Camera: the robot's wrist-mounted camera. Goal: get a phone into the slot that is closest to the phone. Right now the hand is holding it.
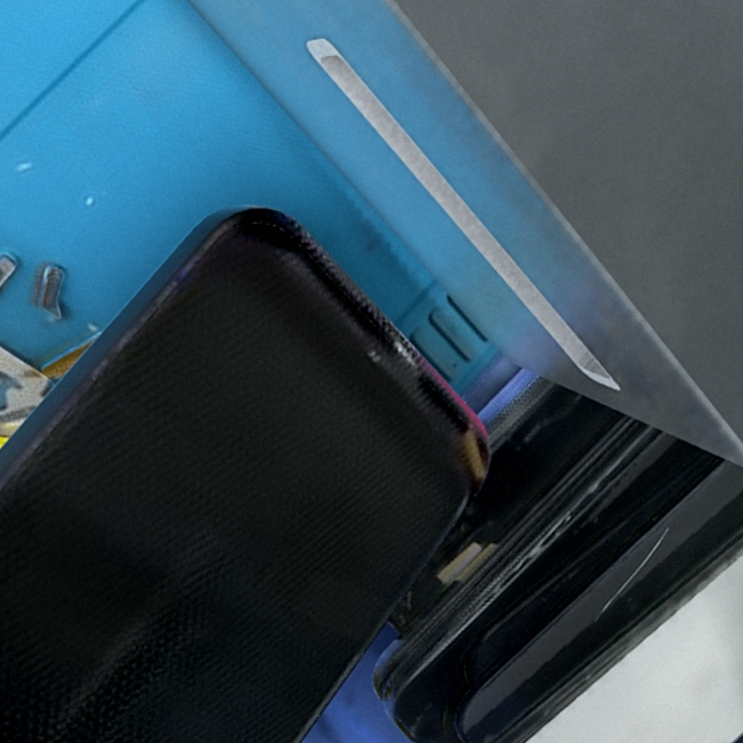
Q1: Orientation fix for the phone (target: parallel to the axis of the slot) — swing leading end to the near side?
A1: Yes
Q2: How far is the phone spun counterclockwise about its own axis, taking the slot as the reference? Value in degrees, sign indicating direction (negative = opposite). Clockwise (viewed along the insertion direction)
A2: -8
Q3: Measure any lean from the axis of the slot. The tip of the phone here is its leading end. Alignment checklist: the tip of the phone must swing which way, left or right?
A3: right
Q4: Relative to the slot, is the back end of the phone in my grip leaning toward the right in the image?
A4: Yes
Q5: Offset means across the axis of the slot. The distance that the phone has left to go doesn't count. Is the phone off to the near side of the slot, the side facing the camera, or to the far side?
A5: far
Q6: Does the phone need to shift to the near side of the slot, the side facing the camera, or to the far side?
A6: near
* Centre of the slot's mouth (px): (473, 229)
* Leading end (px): (388, 326)
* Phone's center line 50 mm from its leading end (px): (203, 561)
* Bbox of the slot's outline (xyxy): [315, 54, 613, 380]
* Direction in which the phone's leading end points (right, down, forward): [0.59, -0.76, 0.28]
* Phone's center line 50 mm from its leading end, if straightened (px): (186, 542)
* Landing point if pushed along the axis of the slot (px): (466, 241)
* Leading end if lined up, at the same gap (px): (391, 318)
